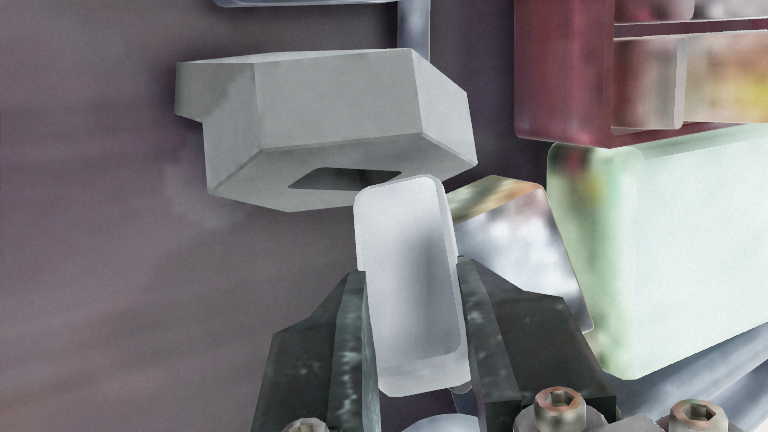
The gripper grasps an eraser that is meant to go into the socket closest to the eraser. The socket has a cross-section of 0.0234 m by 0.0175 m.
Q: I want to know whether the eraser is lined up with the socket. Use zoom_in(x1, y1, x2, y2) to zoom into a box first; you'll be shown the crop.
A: zoom_in(240, 12, 660, 432)
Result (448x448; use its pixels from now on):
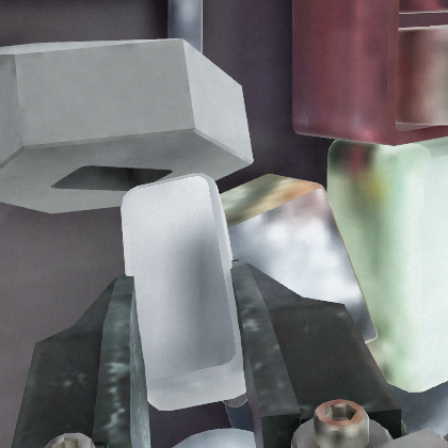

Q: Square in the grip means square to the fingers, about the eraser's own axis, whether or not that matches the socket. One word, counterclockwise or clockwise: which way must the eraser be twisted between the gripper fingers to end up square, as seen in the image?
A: clockwise

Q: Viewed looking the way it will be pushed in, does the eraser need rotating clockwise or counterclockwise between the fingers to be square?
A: clockwise

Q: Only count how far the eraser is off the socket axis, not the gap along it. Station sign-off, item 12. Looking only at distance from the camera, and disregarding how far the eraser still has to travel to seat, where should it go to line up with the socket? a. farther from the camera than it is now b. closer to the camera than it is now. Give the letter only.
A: a

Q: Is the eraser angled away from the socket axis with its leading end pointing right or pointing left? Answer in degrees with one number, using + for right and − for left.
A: 1.0

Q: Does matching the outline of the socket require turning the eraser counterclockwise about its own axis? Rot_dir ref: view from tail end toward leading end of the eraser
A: No

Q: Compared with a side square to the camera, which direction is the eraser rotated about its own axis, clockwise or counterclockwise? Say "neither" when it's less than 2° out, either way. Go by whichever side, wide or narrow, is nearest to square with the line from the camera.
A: Counterclockwise

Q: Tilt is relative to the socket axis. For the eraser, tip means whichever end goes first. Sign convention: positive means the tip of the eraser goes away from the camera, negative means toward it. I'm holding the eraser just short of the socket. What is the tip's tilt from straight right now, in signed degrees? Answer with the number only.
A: 23.0

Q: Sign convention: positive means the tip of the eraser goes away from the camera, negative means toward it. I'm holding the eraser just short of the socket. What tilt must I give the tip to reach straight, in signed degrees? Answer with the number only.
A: -23.0

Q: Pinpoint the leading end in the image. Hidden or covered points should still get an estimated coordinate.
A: (172, 195)

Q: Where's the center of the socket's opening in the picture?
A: (111, 179)

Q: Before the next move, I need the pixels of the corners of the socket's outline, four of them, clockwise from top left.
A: (47, 188), (83, 165), (176, 170), (135, 191)

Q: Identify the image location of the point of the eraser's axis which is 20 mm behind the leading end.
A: (183, 281)

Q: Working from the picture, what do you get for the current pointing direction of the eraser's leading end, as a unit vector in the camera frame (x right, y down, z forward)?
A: [-0.09, -0.82, 0.57]

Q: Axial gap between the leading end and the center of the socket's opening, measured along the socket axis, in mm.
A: 9 mm

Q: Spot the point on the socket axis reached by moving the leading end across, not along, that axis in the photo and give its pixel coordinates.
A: (116, 218)

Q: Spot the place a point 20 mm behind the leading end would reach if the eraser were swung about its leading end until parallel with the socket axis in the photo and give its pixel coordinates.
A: (185, 294)

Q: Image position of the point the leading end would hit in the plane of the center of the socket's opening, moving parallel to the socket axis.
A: (166, 152)
